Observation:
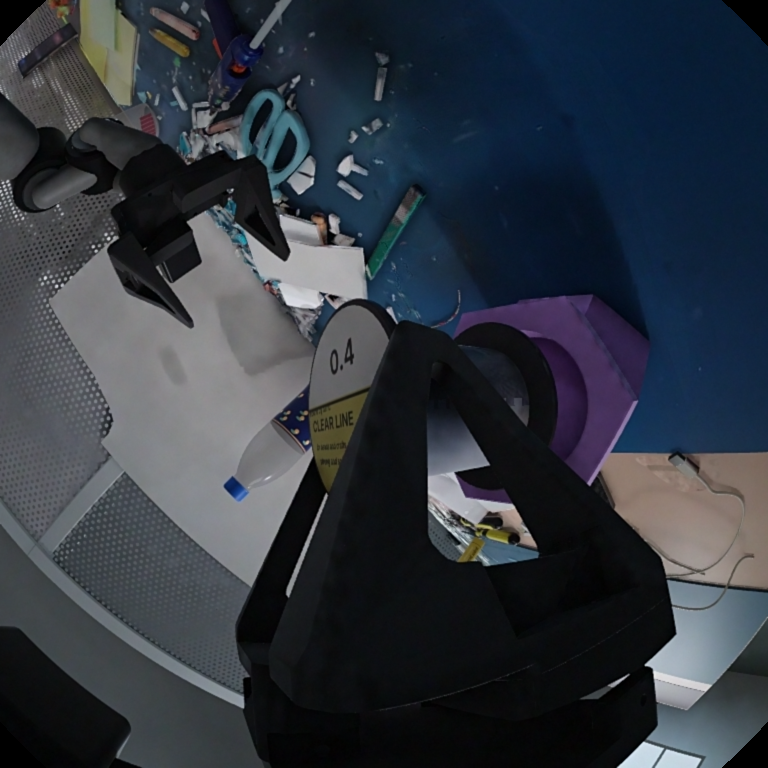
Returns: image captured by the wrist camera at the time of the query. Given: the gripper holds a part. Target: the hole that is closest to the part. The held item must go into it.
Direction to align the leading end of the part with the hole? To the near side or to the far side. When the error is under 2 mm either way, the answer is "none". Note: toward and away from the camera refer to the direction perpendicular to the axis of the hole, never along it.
none
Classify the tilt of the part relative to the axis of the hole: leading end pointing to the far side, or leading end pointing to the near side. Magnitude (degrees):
15 deg to the near side
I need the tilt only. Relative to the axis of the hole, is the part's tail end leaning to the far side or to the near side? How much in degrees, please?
15 deg to the far side
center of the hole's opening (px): [515, 404]
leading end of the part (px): [487, 406]
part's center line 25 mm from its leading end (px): [440, 408]
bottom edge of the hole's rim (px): [516, 479]
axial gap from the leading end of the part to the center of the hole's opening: 32 mm
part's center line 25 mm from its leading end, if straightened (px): [454, 408]
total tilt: 15 deg
